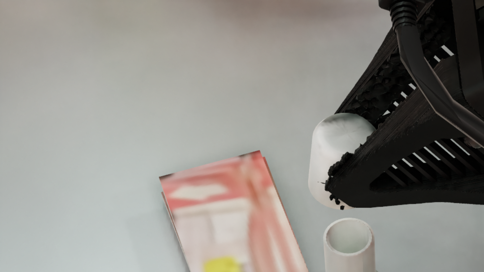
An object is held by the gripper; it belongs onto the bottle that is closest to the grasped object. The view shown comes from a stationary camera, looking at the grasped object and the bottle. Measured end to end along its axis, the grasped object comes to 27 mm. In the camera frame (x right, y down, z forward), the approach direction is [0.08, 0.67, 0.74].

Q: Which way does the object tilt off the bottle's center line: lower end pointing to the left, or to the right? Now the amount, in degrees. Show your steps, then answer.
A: Lower end at (340, 184)
20 mm back along its center line: (345, 147)
If it were straight, that would be at (338, 147)
The difference has a component of 6.3 px to the right
At about 2.86 px/mm, that's 6.3 / 2.86 = 2.2 mm
Its tail end leans asin(2.2 / 20) = 6° that way, so its lower end points to the left
Answer: Left, 6°
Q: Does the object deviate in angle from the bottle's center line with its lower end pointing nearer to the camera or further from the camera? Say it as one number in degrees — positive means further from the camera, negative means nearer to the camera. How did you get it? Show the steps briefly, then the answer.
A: If it were straight, the object would be seen about 41° from end-on
It's seen about 40° from end-on
Its tail end leans 41 - 40 = 1° nearer to the camera, so its lower end points further from the camera
Answer: 1
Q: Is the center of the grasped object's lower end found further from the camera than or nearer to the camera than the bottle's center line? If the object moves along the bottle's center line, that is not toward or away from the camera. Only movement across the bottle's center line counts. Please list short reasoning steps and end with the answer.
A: Lower end at (340, 184), bottle at (348, 237)
Gap along the axis ≈ 26.5 mm
Pushed straight on, it lands at (343, 230)
Its miss has a component of 7.0 px further from the camera
Scale that way ≈ 2.11 px/mm
Offset = 7.0 / 2.11 = 3.3 mm
Answer: Further
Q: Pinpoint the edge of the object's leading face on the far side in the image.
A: (339, 159)
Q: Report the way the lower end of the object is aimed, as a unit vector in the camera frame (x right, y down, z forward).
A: [-0.03, 0.66, 0.75]
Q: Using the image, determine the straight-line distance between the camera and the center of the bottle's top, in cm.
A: 68.4 cm
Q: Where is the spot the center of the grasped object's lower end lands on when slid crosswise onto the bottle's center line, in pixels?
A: (346, 190)
